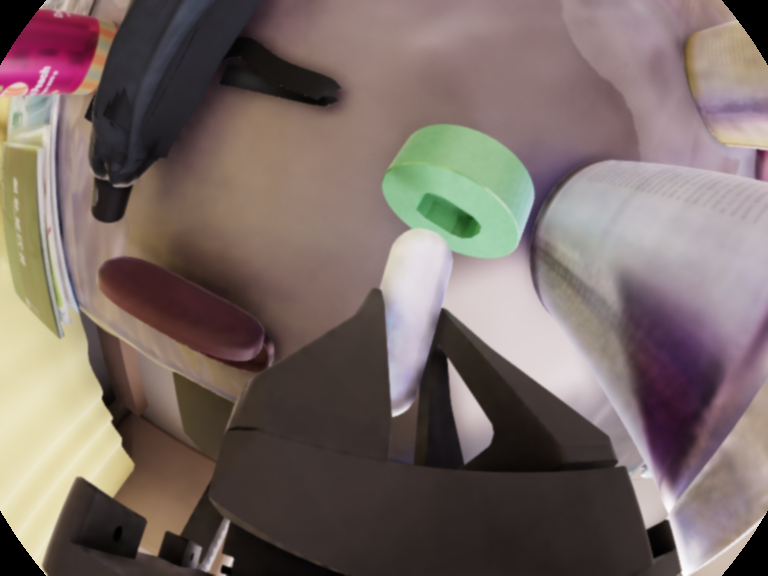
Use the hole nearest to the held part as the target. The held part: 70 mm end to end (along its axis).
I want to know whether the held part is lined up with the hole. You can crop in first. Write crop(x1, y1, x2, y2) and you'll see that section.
crop(280, 110, 560, 390)
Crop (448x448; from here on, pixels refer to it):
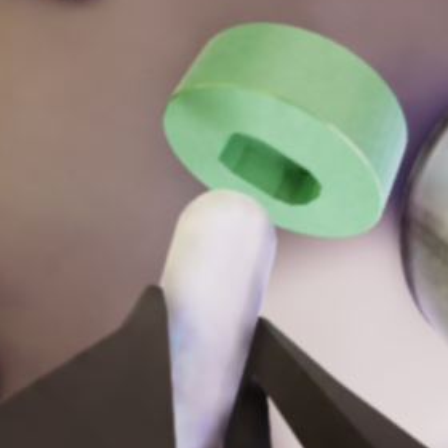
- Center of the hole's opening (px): (267, 171)
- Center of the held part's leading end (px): (236, 195)
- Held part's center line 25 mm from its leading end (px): (209, 298)
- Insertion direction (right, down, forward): [0.47, -0.86, 0.19]
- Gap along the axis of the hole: 12.7 mm
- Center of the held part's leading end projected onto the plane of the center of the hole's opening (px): (258, 154)
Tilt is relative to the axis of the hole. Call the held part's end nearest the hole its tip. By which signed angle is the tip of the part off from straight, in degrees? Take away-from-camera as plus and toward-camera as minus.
-6°
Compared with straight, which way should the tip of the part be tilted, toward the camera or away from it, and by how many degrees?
Away from the camera, 6°
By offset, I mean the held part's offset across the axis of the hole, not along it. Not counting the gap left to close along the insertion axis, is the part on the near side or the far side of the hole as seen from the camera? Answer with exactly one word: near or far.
near
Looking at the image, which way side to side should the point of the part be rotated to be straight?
Right
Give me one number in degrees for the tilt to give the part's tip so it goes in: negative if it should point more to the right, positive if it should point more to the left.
-13°
